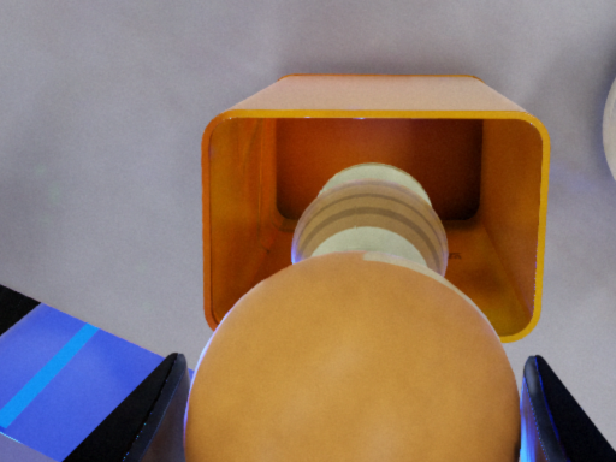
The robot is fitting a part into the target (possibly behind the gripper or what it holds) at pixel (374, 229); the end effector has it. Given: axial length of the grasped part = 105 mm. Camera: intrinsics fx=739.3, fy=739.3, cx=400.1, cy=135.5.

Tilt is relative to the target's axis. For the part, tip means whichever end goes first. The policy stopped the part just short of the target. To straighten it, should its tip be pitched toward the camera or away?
Its tip should be pitched away from the camera.
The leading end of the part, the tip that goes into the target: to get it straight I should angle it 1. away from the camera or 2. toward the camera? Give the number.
1
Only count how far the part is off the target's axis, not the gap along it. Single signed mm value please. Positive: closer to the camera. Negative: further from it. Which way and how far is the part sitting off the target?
2.5
